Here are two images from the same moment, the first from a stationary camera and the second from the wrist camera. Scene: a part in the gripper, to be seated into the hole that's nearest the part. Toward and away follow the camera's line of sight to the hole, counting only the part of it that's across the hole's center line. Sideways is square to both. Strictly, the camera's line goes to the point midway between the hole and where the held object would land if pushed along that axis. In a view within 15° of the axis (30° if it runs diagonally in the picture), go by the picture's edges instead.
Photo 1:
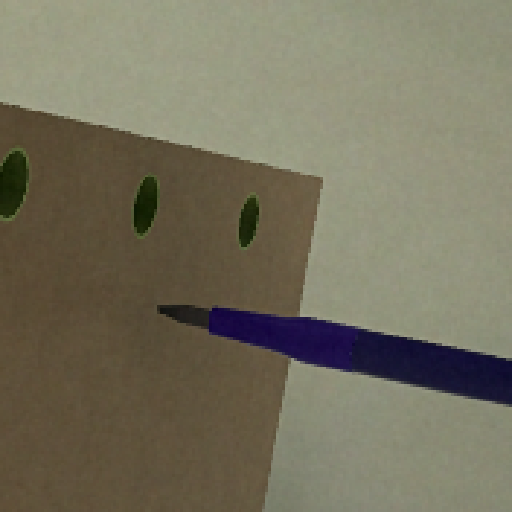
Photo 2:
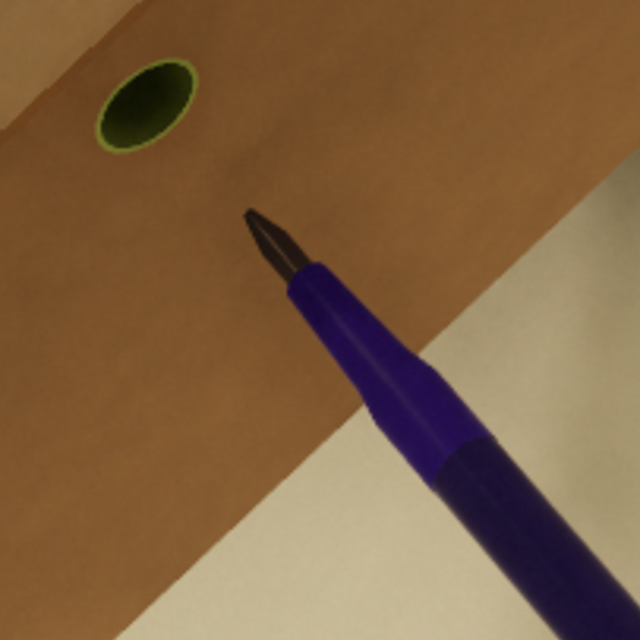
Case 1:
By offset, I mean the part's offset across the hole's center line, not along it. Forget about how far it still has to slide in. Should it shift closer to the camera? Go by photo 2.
Yes

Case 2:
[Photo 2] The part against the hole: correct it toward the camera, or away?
toward the camera
